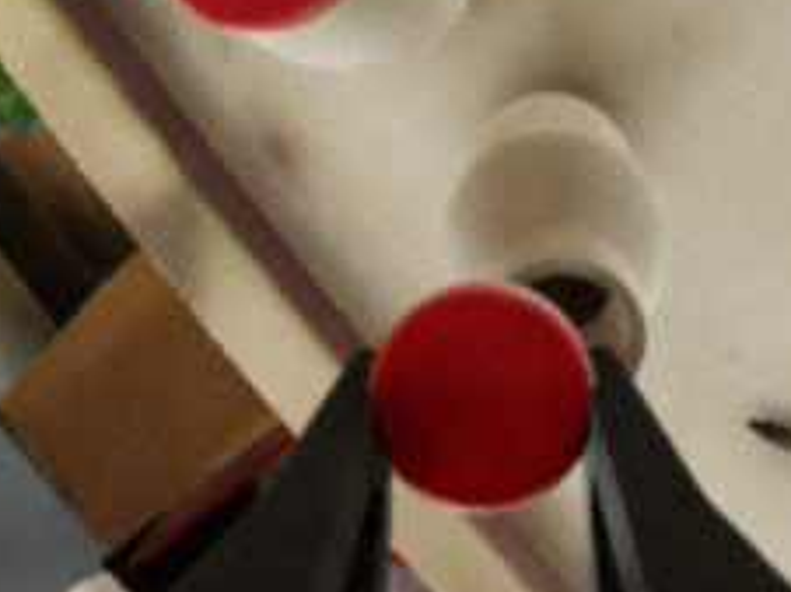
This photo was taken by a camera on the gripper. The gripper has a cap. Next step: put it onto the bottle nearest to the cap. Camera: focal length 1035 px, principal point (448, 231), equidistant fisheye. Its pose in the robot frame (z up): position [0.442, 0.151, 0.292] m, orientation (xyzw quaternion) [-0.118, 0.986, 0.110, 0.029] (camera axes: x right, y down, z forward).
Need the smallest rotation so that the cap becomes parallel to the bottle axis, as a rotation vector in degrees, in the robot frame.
[-13, -1, 0]
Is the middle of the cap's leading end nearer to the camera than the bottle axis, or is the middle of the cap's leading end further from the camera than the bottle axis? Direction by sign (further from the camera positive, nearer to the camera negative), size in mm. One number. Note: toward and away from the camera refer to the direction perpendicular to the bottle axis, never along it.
3
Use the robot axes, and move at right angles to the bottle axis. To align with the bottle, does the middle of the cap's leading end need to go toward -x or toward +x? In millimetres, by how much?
-x, 9 mm
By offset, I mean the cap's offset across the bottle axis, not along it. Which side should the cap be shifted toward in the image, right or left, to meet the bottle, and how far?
Right, 9 mm
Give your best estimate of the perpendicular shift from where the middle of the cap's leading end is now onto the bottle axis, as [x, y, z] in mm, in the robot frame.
[-8.6, -4.8, 0.0]
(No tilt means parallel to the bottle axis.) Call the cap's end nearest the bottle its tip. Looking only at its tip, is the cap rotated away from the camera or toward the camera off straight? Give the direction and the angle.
Away from the camera, 12.6°
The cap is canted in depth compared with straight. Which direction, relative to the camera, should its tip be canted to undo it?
Toward the camera
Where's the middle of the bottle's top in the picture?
(563, 339)
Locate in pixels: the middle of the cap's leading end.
(484, 385)
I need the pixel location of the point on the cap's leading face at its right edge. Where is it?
(590, 388)
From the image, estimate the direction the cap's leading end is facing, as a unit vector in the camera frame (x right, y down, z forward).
[0.05, 0.01, 1.00]
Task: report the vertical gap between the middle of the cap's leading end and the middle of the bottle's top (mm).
10 mm
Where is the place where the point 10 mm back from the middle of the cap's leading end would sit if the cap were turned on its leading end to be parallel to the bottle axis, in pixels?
(479, 417)
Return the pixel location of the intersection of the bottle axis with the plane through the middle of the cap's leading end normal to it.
(565, 365)
